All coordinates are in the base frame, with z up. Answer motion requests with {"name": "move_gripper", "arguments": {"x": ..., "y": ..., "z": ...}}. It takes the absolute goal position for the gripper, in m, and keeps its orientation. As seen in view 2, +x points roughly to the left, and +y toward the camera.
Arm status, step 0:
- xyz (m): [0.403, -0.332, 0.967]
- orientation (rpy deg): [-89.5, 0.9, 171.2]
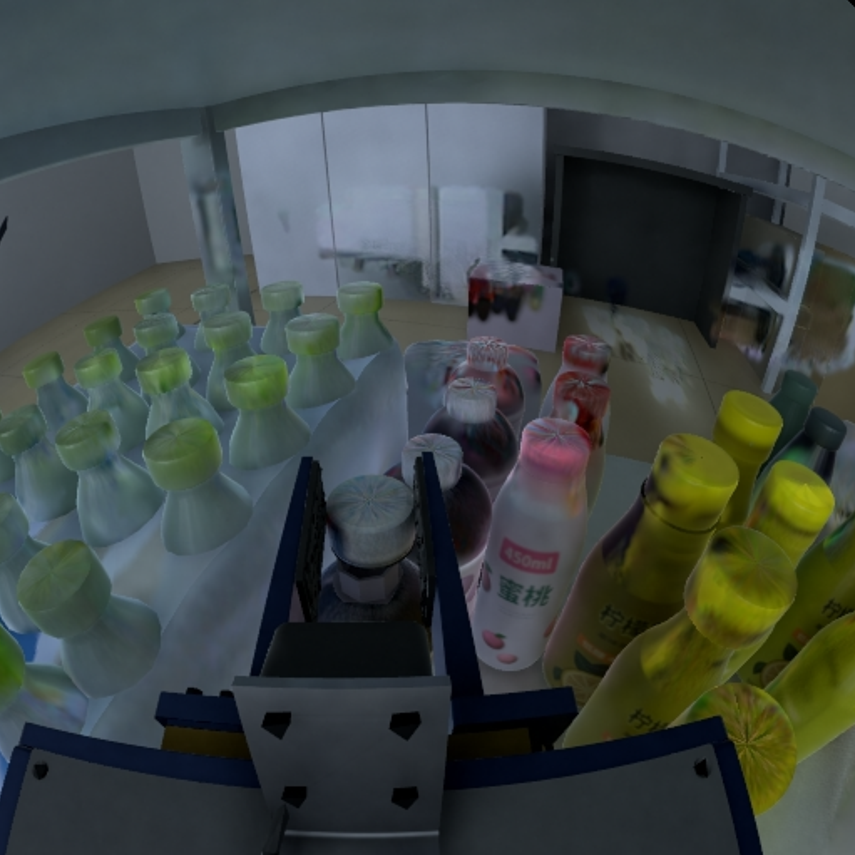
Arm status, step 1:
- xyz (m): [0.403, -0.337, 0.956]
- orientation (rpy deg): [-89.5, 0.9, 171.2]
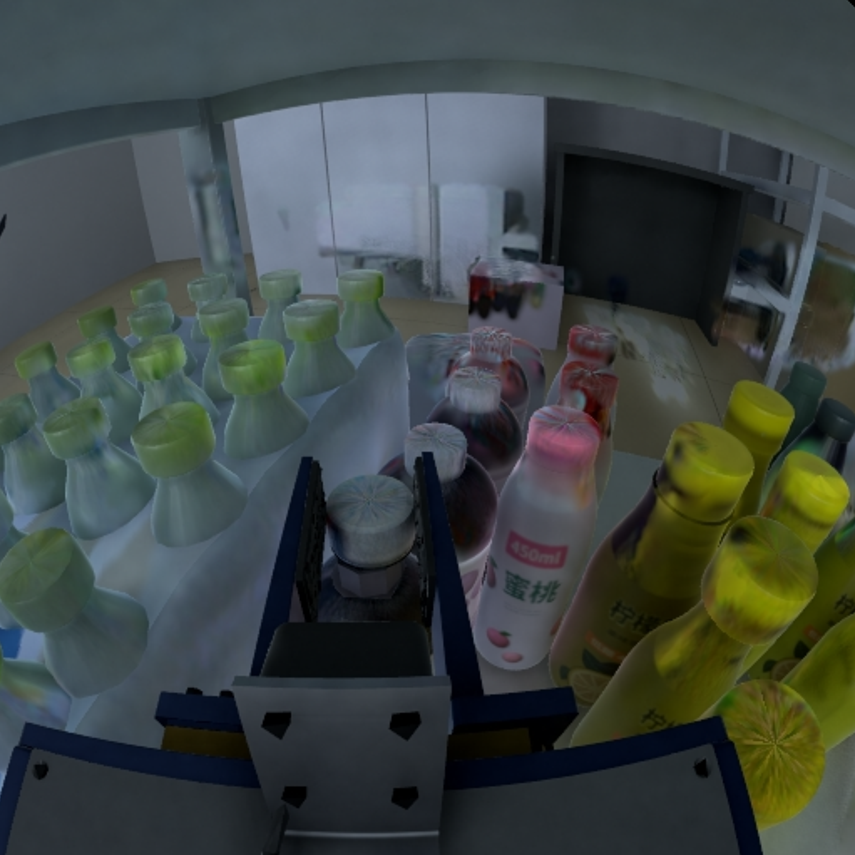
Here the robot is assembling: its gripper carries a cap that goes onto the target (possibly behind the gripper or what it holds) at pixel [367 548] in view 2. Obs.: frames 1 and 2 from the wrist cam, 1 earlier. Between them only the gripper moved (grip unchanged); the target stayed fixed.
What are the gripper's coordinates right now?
[0.403, -0.337, 0.956]

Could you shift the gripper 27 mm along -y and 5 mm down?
{"name": "move_gripper", "arguments": {"x": 0.403, "y": -0.364, "z": 0.951}}

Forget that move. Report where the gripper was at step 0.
[0.403, -0.332, 0.967]
